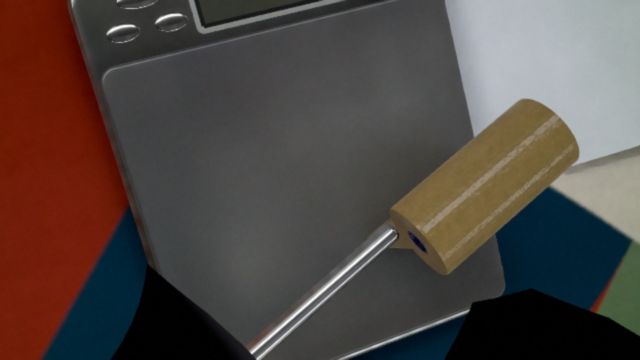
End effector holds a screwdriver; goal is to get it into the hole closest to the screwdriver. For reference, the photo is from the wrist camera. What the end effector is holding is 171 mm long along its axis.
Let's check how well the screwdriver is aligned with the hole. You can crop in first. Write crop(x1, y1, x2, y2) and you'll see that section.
crop(280, 170, 470, 360)
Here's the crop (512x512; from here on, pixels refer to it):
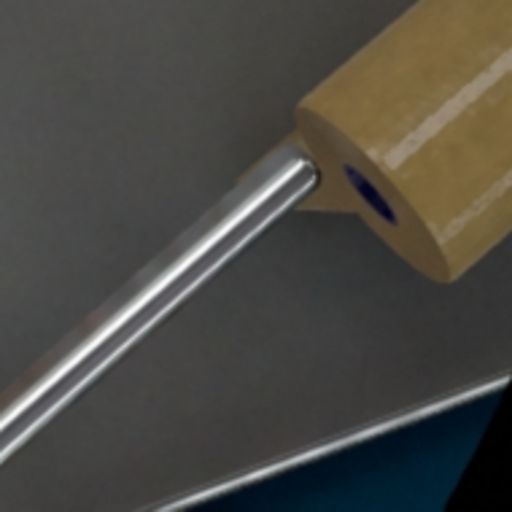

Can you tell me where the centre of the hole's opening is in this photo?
(370, 194)

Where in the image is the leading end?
(308, 158)

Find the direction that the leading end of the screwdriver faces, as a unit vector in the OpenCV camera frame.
[0.75, -0.64, 0.16]

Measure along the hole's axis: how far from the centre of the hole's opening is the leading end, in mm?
1.5 mm

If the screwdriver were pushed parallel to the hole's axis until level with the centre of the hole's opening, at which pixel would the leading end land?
(322, 146)

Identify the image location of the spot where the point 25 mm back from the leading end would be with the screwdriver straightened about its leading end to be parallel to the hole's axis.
(67, 363)

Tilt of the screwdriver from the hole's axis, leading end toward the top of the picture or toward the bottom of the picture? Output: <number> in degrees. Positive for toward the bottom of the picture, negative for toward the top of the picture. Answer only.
-1.1

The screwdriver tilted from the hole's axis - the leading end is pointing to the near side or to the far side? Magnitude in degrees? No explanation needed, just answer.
far side, 0.4°

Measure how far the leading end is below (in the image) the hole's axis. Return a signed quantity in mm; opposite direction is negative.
-5.3

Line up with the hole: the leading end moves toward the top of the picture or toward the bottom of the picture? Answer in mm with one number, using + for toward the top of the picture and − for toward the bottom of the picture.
-5.3

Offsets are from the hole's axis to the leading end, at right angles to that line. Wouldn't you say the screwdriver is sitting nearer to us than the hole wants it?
No

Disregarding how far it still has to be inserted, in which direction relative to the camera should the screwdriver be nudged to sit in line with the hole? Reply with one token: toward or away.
toward
